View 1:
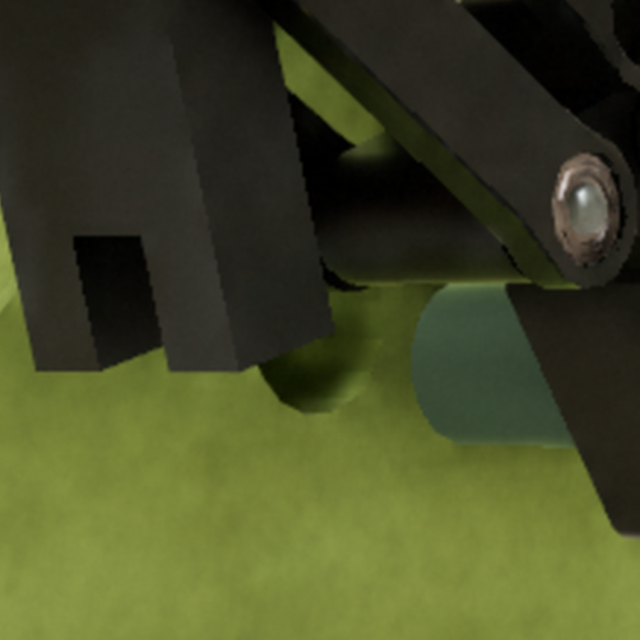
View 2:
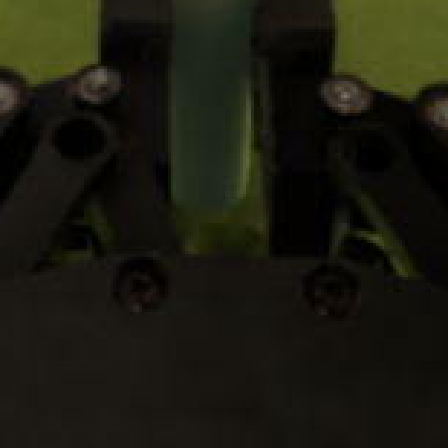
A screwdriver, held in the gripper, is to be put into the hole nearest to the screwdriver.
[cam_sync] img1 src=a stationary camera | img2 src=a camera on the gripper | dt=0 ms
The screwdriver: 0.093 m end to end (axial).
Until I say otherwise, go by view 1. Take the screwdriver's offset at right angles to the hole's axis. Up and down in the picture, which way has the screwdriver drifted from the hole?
Down
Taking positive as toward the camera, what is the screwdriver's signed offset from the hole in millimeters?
-5.3 mm
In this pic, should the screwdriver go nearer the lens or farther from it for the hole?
Nearer
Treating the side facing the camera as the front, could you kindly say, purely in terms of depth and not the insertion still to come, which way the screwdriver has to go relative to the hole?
Toward the front
